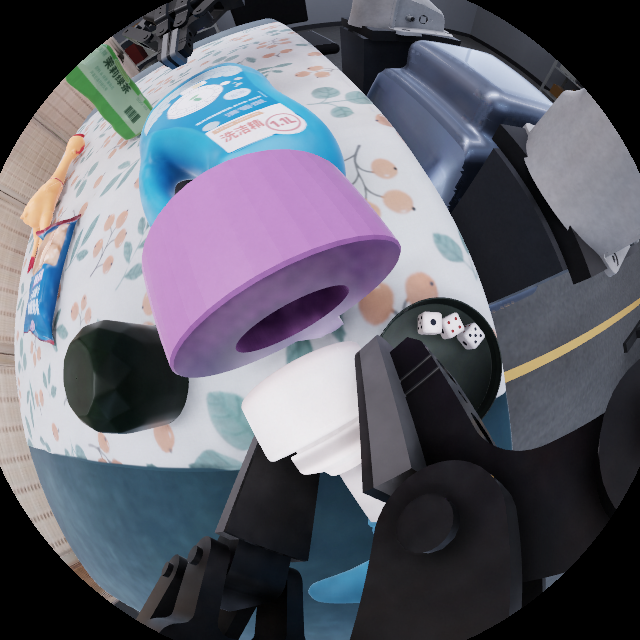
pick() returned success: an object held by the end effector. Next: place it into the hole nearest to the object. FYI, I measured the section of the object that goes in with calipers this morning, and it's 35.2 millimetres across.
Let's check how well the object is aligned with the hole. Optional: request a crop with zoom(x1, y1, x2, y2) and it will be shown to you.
zoom(70, 250, 430, 610)
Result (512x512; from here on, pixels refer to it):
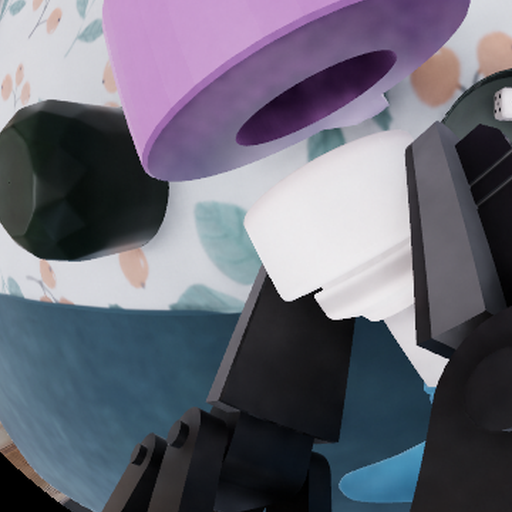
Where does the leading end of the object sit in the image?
(330, 185)
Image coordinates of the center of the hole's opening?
(318, 102)
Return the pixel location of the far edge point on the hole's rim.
(323, 118)
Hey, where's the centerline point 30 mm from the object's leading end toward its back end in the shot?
(415, 323)
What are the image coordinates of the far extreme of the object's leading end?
(343, 200)
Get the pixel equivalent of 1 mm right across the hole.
4.8
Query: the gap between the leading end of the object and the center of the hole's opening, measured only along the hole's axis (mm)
16.0 mm
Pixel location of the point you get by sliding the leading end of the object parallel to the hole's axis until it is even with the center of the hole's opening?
(290, 112)
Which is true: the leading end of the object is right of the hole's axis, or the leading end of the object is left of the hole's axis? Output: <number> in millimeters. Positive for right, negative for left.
-5.9
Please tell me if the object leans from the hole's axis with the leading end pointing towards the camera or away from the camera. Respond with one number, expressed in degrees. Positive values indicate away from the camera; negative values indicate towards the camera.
15
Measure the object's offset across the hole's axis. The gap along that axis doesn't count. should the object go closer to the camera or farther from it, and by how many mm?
farther from the camera, 4.4 mm
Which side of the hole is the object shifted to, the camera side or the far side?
The camera side, 4.4 mm.
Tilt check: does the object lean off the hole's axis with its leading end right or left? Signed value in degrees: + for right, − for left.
-1
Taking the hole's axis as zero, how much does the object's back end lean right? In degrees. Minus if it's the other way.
1
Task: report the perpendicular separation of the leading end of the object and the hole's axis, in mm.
7.4 mm
